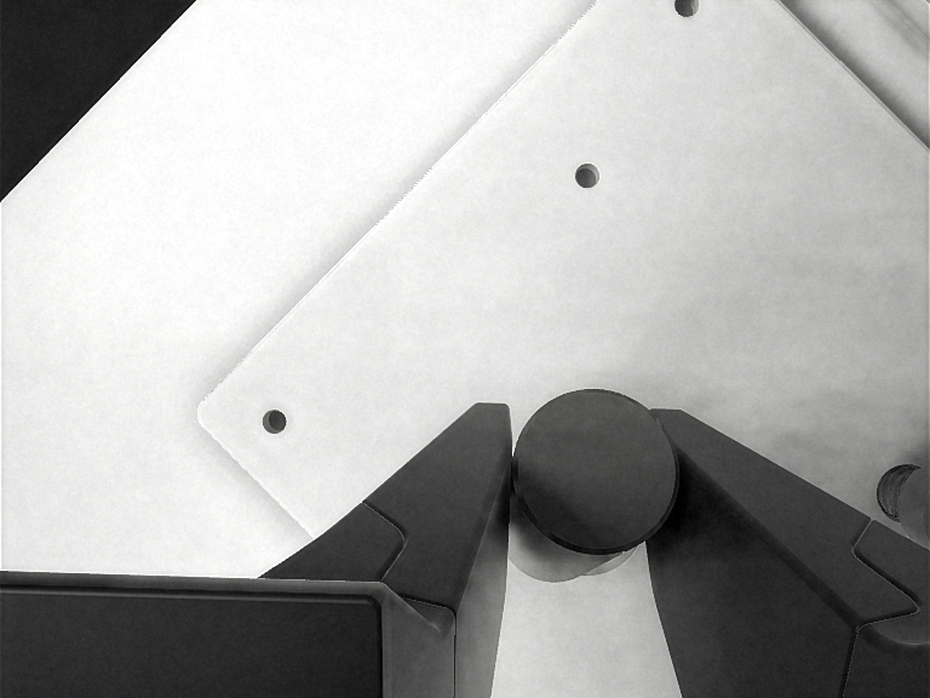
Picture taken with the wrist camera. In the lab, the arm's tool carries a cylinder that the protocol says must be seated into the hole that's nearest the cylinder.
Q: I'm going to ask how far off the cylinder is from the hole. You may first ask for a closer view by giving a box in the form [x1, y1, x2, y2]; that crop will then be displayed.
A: [310, 318, 690, 698]
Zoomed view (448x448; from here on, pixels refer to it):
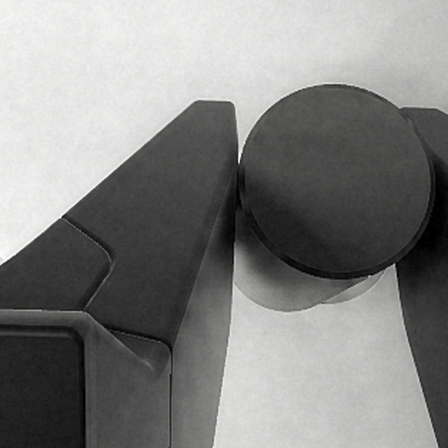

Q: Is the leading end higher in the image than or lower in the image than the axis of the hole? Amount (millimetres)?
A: higher, 0.8 mm

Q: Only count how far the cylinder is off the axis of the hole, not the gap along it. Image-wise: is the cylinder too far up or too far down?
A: Too far up

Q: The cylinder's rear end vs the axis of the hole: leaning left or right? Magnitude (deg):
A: right, 1°

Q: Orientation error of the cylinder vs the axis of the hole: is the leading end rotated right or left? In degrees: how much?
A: left, 1°

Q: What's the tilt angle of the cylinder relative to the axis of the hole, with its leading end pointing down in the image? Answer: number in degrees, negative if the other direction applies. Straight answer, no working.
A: 18

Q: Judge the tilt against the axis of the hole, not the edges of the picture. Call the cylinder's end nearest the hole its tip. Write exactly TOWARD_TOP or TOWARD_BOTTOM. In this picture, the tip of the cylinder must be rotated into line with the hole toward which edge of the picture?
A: TOWARD_TOP
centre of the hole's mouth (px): (327, 238)
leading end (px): (286, 245)
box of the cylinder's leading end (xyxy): [221, 180, 351, 312]
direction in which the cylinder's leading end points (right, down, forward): [0.00, 0.29, 0.96]
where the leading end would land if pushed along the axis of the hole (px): (281, 231)
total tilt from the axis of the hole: 18°
